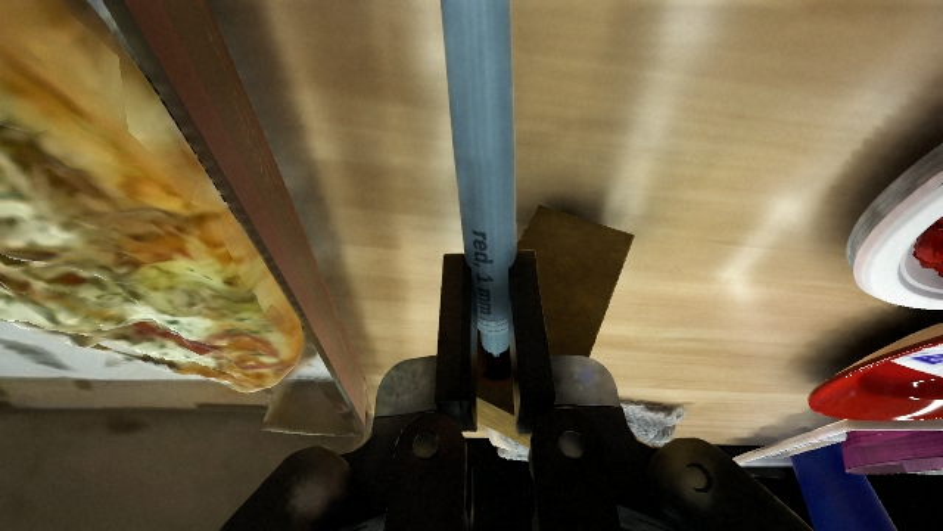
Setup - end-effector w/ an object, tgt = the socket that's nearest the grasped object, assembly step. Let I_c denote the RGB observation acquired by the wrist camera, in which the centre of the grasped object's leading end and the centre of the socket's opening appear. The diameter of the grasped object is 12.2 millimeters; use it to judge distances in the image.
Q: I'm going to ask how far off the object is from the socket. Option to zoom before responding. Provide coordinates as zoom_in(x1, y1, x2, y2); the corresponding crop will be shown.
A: zoom_in(410, 270, 560, 420)
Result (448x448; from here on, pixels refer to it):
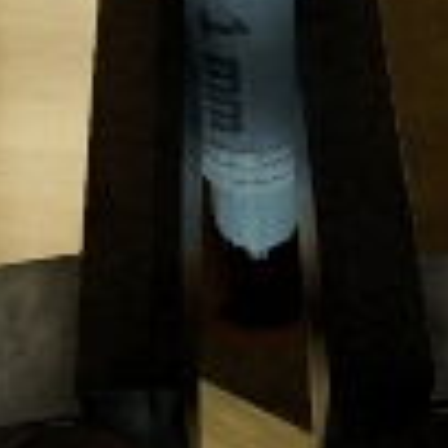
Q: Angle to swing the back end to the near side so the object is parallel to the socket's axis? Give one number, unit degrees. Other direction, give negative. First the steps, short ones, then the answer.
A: If it were straight, the object would be seen about 22° from end-on
It's seen about 27° from end-on
Its back end leans 27 - 22 = 5° to the far side, so its leading end points to the near side
Answer: 5
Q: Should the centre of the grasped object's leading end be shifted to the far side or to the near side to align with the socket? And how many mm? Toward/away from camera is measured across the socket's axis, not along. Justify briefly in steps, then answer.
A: Leading end at (259, 252), socket at (260, 260)
Gap along the axis ≈ 2.6 mm
Pushed straight in, it lands at (260, 261)
Its miss has a component of 0.9 px to the near side
Scale that way ≈ 8.62 px/mm
Offset = 0.9 / 8.62 = 0.1 mm
Answer: 0.1 mm to the far side
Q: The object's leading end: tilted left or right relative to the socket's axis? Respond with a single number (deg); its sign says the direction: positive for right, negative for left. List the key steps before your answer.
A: Leading end at (259, 252)
30 mm back along its center line: (250, 98)
If it were straight, that would be at (251, 125)
The difference has a component of 0.1 px left
At about 11.17 px/mm, that's 0.1 / 11.17 = 0.0 mm
Its back end leans asin(0.0 / 30) = 0° that way
Answer: 0
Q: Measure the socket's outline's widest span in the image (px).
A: 141
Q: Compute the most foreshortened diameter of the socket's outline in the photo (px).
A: 134
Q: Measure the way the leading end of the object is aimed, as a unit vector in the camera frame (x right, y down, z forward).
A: [0.08, 0.63, 0.77]
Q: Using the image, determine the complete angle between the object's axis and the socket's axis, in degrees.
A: 5
